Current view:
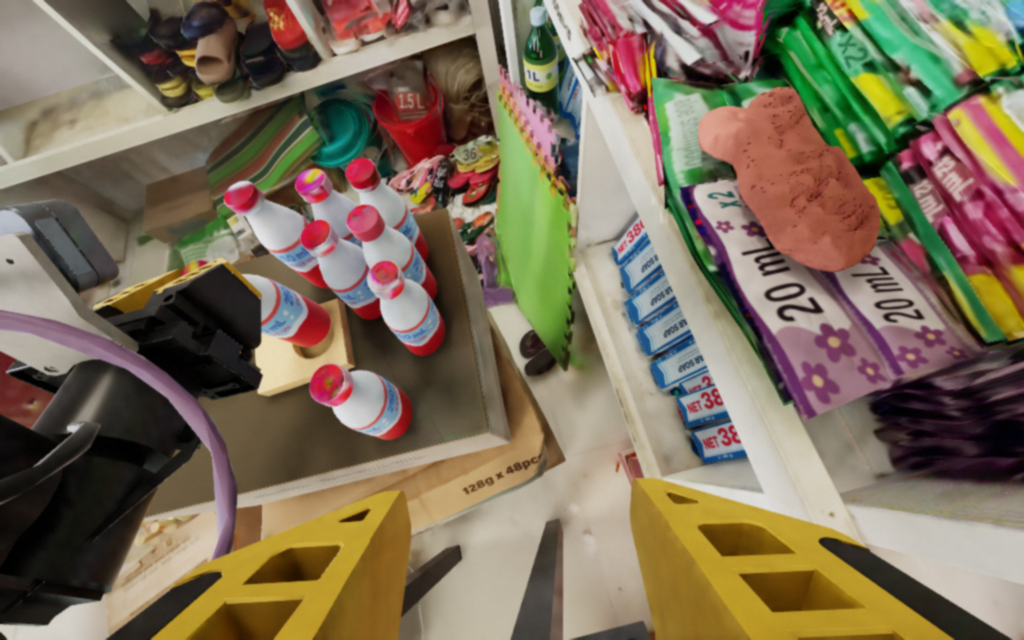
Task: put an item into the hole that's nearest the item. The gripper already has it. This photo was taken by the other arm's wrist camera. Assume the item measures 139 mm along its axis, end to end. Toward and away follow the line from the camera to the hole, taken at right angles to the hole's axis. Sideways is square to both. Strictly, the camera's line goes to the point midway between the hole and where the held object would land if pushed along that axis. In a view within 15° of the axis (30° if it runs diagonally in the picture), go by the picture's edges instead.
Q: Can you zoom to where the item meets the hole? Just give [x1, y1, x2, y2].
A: [260, 260, 380, 380]
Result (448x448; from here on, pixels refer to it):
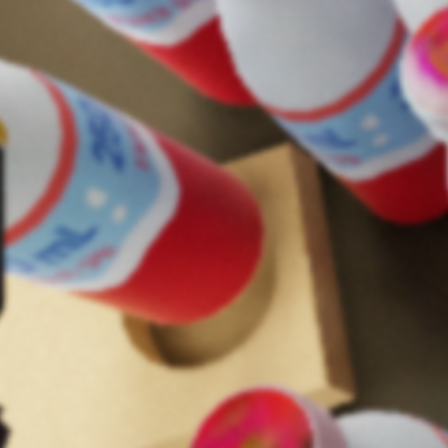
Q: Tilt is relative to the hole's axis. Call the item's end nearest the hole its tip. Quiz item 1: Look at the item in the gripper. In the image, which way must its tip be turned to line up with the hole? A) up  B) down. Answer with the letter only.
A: B
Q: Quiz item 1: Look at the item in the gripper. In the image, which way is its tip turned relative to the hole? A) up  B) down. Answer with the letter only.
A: A
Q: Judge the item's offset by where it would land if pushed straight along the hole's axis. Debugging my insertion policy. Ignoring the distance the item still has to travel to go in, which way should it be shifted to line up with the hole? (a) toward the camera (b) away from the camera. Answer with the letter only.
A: a
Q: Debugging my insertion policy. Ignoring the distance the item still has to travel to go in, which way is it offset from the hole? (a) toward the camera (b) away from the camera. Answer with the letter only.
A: b
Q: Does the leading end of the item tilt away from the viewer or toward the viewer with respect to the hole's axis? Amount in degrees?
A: away, 3 deg
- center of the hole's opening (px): [198, 287]
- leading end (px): [194, 247]
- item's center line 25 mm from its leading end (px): [138, 223]
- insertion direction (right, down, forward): [0.12, 0.34, 0.93]
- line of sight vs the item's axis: 36 deg
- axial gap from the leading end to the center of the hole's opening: 4.4 mm
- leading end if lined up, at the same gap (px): [188, 282]
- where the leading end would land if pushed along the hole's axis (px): [203, 252]
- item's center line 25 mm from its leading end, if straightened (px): [138, 216]
